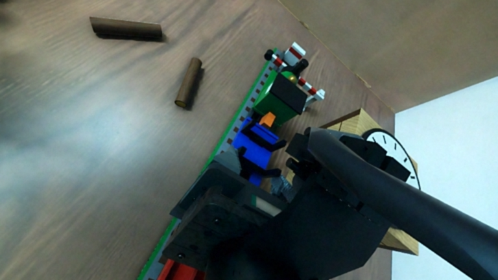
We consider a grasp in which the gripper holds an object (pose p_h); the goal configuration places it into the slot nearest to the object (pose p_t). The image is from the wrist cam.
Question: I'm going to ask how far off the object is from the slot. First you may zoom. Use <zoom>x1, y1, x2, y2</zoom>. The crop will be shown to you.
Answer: <zoom>190, 130, 290, 230</zoom>
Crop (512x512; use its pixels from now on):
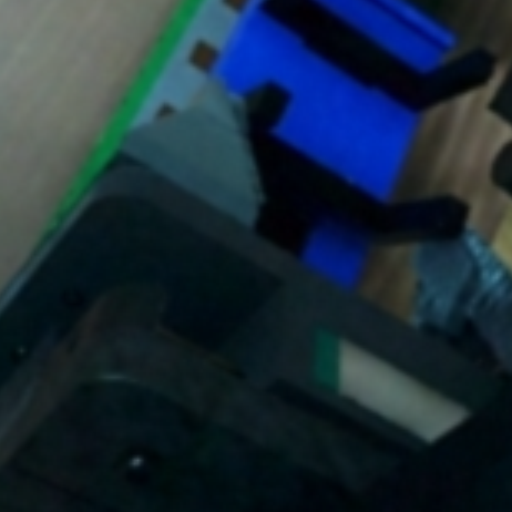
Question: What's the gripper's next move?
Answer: Swing the object's rear end 3° up in the image, pivoting on its leading end. Move the object 7.2 mm down in the image and 5.4 mm toward the camera. Then slide it straight in.
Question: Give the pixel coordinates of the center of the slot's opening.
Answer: [269, 219]
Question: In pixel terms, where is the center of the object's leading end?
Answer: [281, 183]
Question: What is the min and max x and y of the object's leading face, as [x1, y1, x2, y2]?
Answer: [243, 151, 318, 215]
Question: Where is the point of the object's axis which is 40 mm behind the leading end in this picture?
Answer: [361, 163]
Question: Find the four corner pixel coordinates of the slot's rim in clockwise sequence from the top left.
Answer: [241, 180], [312, 222], [297, 257], [224, 215]
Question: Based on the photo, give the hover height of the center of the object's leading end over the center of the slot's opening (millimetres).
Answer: 1.8 mm
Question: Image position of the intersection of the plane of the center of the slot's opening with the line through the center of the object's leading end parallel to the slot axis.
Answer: [278, 184]
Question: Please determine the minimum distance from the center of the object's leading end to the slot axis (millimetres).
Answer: 9.0 mm
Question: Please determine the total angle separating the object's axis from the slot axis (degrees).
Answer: 3°
